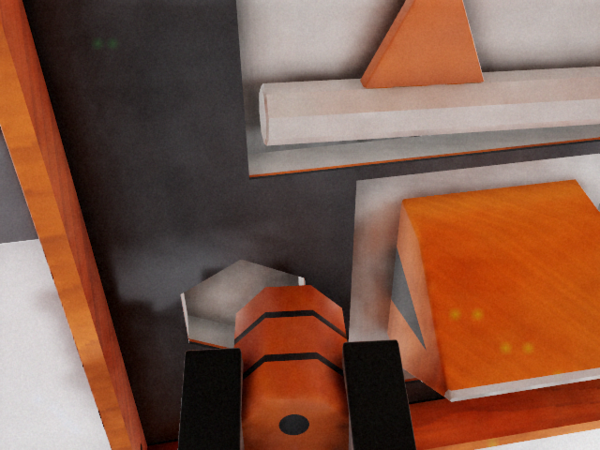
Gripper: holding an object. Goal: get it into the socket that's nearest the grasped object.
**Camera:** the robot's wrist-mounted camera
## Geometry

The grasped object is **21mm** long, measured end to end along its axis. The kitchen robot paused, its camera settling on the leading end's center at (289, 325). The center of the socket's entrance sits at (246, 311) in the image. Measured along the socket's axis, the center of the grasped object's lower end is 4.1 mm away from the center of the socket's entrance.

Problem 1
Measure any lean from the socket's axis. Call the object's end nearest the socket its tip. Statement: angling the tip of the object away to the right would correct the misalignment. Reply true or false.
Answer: false
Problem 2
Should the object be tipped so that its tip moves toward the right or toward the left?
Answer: Its tip should move toward the left.
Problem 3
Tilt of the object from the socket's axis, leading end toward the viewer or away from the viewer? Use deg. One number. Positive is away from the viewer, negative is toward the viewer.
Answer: 7.5
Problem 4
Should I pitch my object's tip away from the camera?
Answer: No.
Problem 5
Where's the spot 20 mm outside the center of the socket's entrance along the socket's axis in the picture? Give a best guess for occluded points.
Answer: (263, 426)
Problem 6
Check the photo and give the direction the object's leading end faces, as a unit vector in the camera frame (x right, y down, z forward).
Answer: [-0.04, -0.53, 0.85]
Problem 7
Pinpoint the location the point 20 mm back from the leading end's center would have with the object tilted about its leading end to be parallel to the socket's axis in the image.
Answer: (316, 445)
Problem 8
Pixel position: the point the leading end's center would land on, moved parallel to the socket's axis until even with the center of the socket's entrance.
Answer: (285, 304)
